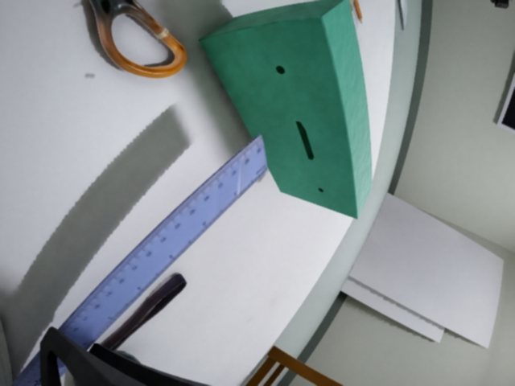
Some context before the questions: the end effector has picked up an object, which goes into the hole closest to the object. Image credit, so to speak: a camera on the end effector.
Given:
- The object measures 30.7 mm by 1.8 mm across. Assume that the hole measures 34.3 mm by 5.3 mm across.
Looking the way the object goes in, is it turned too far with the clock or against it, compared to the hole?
With it
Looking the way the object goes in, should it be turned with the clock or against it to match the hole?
Against it
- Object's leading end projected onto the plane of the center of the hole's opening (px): (285, 126)
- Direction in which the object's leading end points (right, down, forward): [0.66, -0.66, 0.36]
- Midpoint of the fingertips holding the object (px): (70, 344)
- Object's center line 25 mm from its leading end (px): (236, 179)
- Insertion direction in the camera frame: [0.55, -0.77, 0.33]
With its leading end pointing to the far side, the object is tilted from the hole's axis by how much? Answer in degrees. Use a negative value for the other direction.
+2
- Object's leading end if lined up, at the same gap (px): (287, 168)
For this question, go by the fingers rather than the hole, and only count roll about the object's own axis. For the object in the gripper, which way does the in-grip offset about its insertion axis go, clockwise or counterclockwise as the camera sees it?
clockwise
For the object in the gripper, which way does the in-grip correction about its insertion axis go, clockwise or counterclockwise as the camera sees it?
counterclockwise
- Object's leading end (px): (265, 152)
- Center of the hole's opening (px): (306, 142)
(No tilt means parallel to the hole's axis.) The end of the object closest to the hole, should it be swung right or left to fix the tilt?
It should be swung left.
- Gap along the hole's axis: 24 mm
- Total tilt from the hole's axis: 9°
